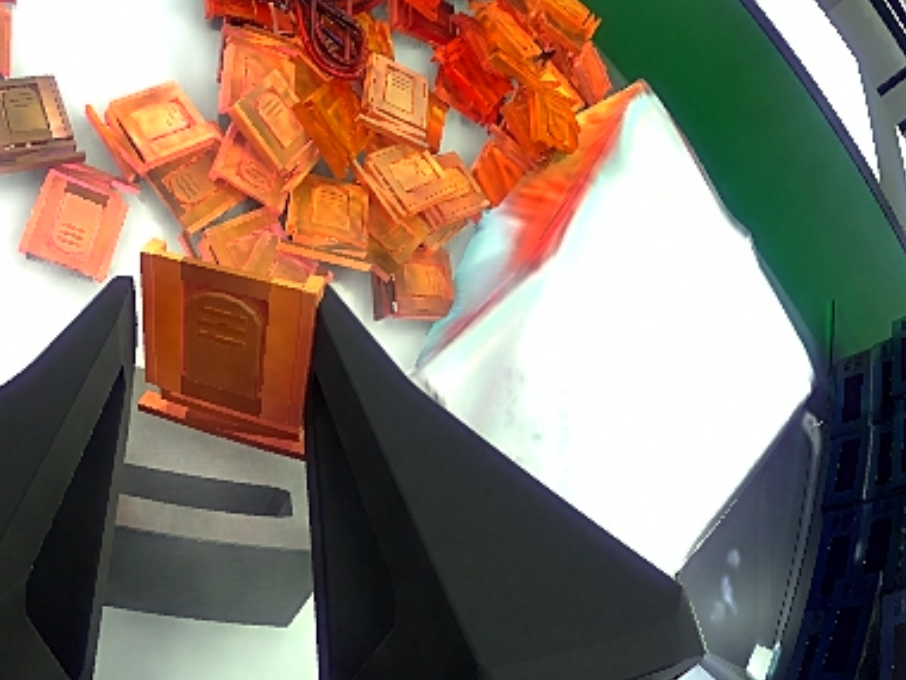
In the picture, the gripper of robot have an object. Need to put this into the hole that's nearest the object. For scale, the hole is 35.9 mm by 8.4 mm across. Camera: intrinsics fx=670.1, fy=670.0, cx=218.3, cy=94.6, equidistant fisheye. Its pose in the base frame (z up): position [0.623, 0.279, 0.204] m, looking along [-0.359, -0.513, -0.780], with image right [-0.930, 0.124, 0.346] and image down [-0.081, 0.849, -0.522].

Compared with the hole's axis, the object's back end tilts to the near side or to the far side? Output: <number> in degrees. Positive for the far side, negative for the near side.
-4
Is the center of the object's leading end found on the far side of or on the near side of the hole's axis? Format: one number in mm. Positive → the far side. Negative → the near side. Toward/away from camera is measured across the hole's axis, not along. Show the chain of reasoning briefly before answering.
Leading end at [223, 429], hole at [202, 492]
Gap along the axis ≈ 16.4 mm
Pushed straight in, it lands at [202, 483]
Its miss has a component of 8.2 px to the far side
Scale that way ≈ 3.75 px/mm
Offset = 8.2 / 3.75 = 2.2 mm
So: 2.2
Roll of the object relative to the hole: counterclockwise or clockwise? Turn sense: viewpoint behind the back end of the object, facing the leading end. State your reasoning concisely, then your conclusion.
Across its leading end, its midline runs from [142, 403] to [310, 454]
Matched to the hole, that would run from [132, 427] to [313, 428]
So it's rolled about 23° clockwise
So: Clockwise
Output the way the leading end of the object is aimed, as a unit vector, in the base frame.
[-0.16, 0.65, -0.74]
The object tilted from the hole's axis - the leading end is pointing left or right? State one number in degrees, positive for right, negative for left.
12
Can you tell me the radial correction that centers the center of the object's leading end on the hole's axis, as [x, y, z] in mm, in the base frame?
[0.6, 1.7, 1.4]
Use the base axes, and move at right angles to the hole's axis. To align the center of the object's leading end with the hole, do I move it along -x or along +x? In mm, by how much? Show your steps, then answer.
Move right ≈ 0.7 mm, along [-0.83, 0.46, 0.30]
Move to the far side ≈ -2.2 mm, along [-0.55, -0.64, -0.53]
x: 0.7 × -0.83 + -2.2 × -0.55 = 0.6 mm
So: +x, 0.6 mm
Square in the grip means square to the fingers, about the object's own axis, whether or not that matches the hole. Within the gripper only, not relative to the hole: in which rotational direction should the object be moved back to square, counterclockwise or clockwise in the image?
Counterclockwise
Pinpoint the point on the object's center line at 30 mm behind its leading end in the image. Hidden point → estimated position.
[228, 297]
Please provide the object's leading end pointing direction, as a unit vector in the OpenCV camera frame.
[-0.02, 0.95, 0.30]
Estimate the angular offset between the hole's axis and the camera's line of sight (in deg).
40°
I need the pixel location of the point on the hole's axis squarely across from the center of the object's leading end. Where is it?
[223, 438]
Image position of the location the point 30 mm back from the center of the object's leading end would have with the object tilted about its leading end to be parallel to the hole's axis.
[271, 301]
